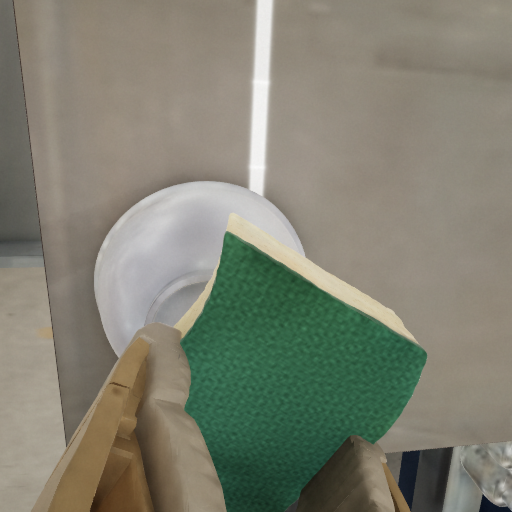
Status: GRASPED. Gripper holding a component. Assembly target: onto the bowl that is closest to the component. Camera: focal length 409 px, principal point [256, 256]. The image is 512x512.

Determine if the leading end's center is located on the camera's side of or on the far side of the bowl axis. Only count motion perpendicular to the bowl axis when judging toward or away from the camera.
far side
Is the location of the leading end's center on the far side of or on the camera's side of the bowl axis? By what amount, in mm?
far side, 5 mm
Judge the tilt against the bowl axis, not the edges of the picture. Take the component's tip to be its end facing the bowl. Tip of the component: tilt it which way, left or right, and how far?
9° to the left
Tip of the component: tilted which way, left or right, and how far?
9° to the right
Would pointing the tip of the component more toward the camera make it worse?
Yes
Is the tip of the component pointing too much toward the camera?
Yes
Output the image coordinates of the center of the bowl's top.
[209, 336]
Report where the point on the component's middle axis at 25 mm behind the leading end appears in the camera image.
[241, 424]
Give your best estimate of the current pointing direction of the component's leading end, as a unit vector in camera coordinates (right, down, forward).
[0.00, -0.33, 0.94]
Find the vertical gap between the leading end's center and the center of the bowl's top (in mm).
31 mm
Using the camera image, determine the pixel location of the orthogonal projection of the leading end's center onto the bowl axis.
[212, 372]
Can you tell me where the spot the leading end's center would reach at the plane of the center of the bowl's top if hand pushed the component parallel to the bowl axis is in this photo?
[235, 341]
